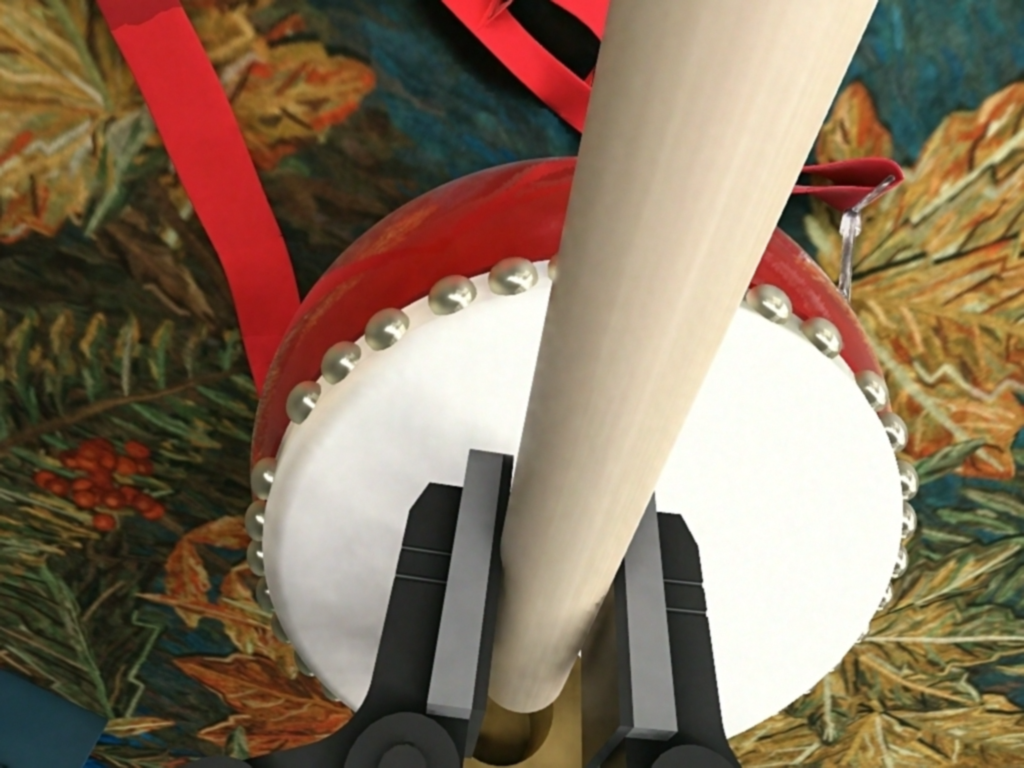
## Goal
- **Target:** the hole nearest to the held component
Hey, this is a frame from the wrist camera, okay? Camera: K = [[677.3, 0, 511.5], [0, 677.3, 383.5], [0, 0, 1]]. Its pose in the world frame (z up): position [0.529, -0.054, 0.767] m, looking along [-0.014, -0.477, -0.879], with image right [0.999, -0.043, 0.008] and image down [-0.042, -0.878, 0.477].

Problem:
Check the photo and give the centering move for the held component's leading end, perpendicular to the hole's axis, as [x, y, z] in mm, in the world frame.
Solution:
[-2.0, -1.0, 3.7]
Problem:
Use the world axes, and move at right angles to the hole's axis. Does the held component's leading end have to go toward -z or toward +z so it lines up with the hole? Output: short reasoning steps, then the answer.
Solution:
Move to the right ≈ -2.0 mm, along [0.97, -0.24, -0.08]
Move toward the bottom of the picture ≈ 3.9 mm, along [-0.02, -0.39, 0.92]
z: -2.0 × -0.08 + 3.9 × 0.92 = 3.7 mm
=> +z
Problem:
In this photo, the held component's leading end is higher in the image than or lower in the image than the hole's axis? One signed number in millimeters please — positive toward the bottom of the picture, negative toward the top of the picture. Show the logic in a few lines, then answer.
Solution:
Leading end at (520, 669), hole at (500, 703)
Gap along the axis ≈ 7.0 mm
Pushed straight in, it lands at (511, 680)
Its miss has a component of 23.6 px toward the top of the picture
Scale that way ≈ 6.1 px/mm
Offset = 23.6 / 6.1 = 3.9 mm
=> -3.9
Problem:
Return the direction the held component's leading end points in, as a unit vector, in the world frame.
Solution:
[-0.17, -0.95, -0.26]
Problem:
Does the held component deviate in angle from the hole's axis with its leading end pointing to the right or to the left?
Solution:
right
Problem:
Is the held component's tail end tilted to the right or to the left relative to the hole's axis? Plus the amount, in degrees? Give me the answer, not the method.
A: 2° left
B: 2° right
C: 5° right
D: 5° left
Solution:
D
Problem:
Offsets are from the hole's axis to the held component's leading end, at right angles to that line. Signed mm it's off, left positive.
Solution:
-2.0 mm
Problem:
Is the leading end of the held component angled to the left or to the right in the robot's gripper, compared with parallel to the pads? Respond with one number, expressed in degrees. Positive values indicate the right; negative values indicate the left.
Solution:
0
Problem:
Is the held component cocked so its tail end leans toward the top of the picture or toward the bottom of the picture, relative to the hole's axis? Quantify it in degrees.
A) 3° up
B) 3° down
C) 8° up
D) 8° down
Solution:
C
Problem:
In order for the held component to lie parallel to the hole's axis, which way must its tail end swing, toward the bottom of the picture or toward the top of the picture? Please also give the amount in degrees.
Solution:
down, 8°
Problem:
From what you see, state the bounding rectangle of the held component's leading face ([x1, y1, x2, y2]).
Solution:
[476, 627, 564, 716]
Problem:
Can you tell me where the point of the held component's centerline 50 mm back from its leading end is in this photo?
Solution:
(578, 489)
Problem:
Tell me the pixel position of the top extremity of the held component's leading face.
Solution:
(519, 627)
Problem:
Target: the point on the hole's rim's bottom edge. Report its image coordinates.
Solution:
(499, 766)
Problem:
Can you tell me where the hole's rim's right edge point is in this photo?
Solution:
(553, 706)
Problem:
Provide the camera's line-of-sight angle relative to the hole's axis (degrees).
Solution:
17°
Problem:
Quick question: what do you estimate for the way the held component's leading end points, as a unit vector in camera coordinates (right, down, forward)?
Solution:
[-0.13, 0.72, 0.69]
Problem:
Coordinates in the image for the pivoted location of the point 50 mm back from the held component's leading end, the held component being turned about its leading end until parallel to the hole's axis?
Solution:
(622, 545)
